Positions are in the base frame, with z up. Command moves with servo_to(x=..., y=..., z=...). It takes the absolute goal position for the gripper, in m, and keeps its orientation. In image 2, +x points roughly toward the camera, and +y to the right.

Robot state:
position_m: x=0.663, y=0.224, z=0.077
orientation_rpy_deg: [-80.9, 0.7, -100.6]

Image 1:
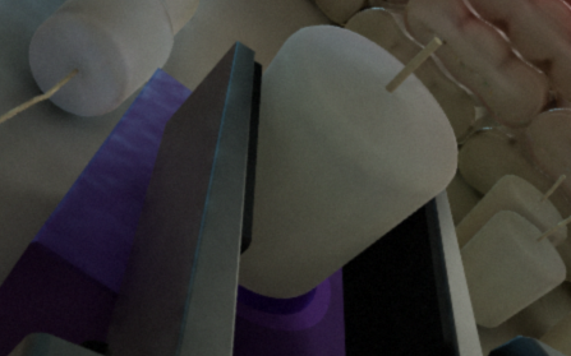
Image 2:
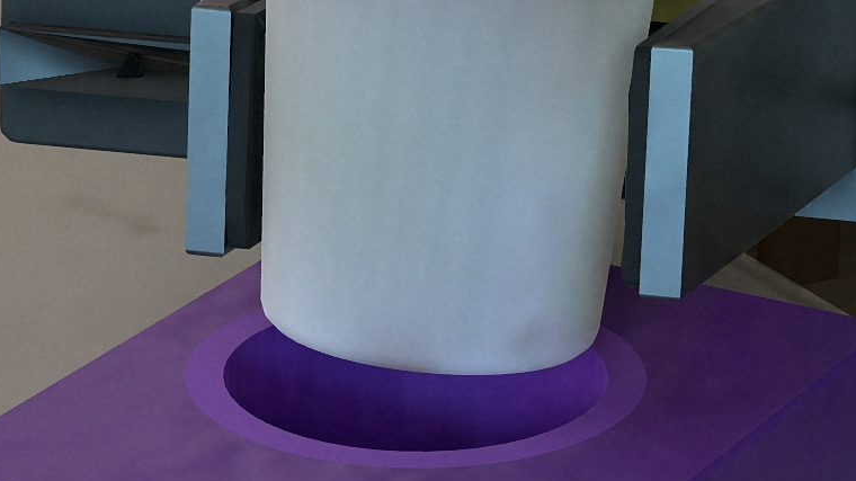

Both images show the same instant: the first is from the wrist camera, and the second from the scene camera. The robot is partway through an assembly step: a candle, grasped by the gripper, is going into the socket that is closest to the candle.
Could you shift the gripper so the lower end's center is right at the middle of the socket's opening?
servo_to(x=0.665, y=0.223, z=0.073)
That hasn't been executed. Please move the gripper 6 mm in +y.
servo_to(x=0.663, y=0.230, z=0.077)
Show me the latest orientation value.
[-80.9, 0.7, -100.6]
